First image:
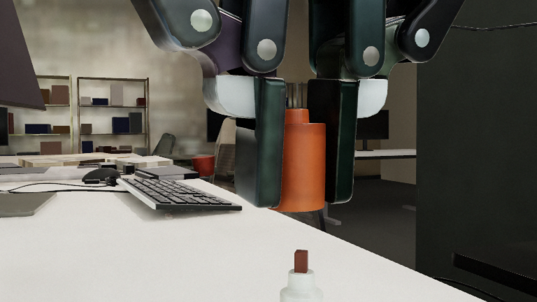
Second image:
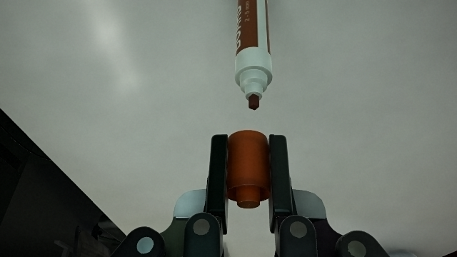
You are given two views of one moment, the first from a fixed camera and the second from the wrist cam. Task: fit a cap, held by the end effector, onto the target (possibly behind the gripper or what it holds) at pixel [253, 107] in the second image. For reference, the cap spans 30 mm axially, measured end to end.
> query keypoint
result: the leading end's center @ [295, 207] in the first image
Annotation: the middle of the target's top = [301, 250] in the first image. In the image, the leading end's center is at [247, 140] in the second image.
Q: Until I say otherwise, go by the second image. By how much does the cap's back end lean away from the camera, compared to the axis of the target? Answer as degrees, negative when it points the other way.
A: 0
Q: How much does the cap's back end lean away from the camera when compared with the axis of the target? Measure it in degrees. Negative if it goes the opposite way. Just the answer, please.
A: 0
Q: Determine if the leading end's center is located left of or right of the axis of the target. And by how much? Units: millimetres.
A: left, 3 mm
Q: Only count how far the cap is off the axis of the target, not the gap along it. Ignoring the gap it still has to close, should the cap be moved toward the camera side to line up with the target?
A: Yes
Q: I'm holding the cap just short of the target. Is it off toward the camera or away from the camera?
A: It's off away from the camera.
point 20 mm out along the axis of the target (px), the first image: [301, 182]
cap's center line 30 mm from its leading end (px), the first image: [293, 110]
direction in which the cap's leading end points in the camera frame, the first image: [0.02, 1.00, 0.05]
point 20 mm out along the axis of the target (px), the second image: [254, 146]
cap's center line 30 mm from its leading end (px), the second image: [248, 204]
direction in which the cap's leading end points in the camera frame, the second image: [0.02, -0.84, 0.55]
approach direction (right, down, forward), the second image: [0.03, -0.84, 0.55]
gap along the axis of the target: 11 mm
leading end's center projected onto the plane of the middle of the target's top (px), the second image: [247, 120]
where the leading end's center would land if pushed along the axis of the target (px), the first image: [295, 242]
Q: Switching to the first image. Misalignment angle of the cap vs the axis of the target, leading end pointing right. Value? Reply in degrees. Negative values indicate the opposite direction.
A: 1
